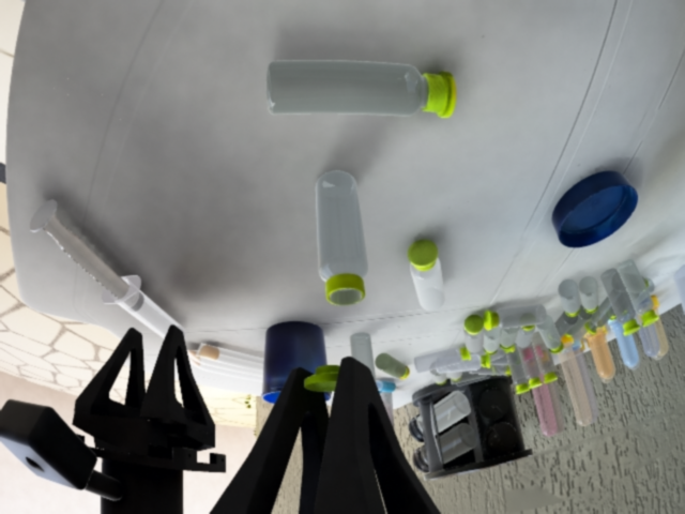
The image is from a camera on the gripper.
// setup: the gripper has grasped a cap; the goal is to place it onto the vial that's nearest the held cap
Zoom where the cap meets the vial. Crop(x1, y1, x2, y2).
crop(240, 260, 390, 410)
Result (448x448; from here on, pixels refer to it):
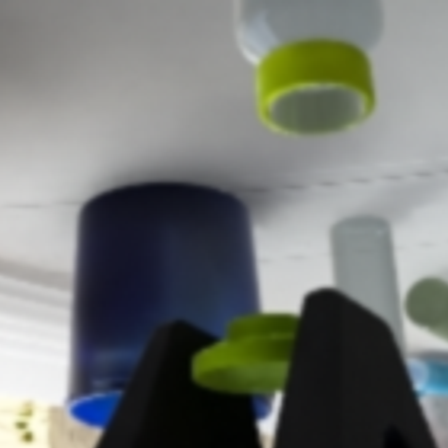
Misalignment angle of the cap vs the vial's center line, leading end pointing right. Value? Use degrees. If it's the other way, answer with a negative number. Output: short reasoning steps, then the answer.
Leading end at (268, 323)
10 mm back along its center line: (273, 409)
If it were straight, that would be at (274, 408)
The difference has a component of 0.9 px left
At about 9.1 px/mm, that's 0.9 / 9.1 = 0.1 mm
Its tail end leans asin(0.1 / 10) = 1° that way, so its leading end points right
=> 1
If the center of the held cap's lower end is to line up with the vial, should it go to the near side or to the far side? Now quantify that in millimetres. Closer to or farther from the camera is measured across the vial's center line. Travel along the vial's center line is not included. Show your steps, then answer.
Leading end at (268, 323), vial at (317, 110)
Gap along the axis ≈ 25.1 mm
Pushed straight on, it lands at (256, 128)
Its miss has a component of 13.3 px to the far side
Scale that way ≈ 3.81 px/mm
Offset = 13.3 / 3.81 = 3.5 mm
=> 3.5 mm to the near side
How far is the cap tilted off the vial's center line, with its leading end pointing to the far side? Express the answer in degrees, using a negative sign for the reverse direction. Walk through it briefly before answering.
If it were straight, the cap would be seen about 73° from end-on
It's seen about 75° from end-on
Its tail end leans 75 - 73 = 2° to the far side, so its leading end points to the near side
=> -2
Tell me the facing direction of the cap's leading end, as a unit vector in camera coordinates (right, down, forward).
[-0.07, -0.84, 0.54]
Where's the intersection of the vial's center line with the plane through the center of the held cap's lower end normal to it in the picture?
(336, 309)
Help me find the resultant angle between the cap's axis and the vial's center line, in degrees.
2
